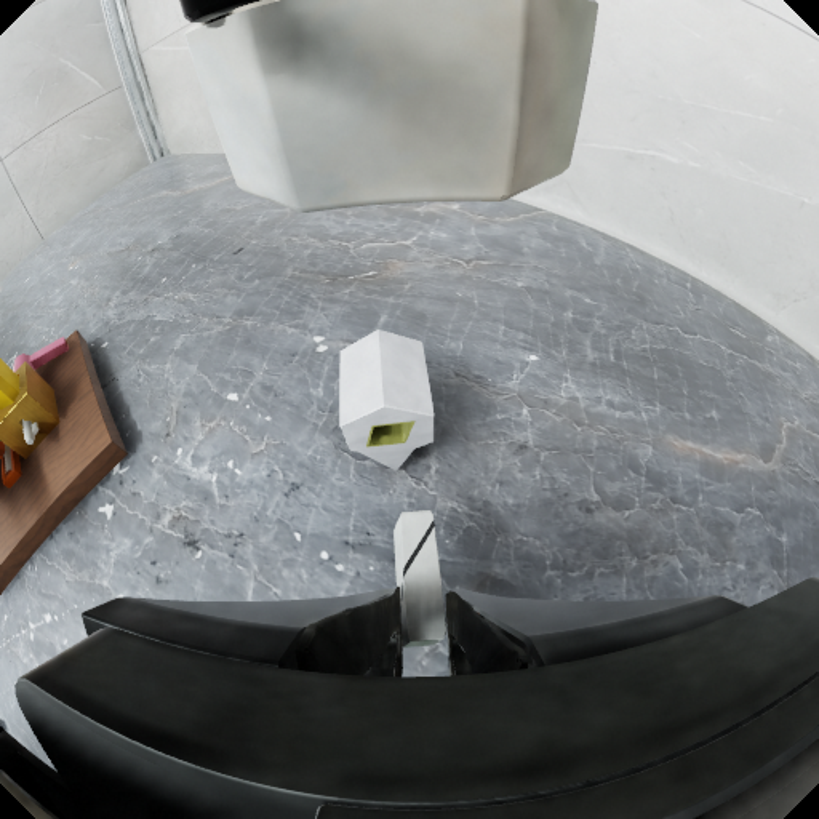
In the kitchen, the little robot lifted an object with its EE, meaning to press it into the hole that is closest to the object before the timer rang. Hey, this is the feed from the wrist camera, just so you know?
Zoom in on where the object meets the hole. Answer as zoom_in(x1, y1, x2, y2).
zoom_in(260, 410, 570, 720)
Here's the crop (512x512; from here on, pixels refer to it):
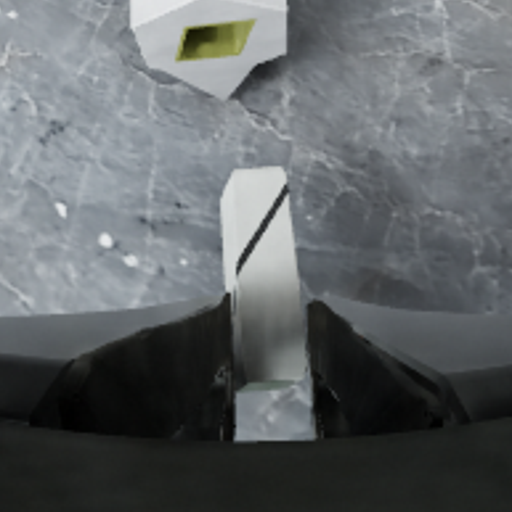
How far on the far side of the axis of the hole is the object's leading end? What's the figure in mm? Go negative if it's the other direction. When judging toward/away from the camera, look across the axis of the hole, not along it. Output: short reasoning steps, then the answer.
Leading end at [251, 178], hole at [213, 41]
Gap along the axis ≈ 28.3 mm
Pushed straight in, it lands at [237, 49]
Its miss has a component of 9.5 px further from the camera
Scale that way ≈ 2.35 px/mm
Offset = 9.5 / 2.35 = 4.0 mm
So: +4.0
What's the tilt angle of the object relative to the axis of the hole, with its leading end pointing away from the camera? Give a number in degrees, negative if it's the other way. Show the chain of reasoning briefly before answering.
If it were straight, the object would be seen about 73° from end-on
It's seen about 60° from end-on
Its rear end leans 73 - 60 = 13° nearer to the camera, so its leading end points further from the camera
So: +13
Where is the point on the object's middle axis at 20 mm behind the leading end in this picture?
[259, 276]
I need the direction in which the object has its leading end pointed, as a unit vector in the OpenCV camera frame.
[-0.07, -0.69, 0.72]
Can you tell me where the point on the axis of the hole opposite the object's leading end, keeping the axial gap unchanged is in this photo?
[225, 175]
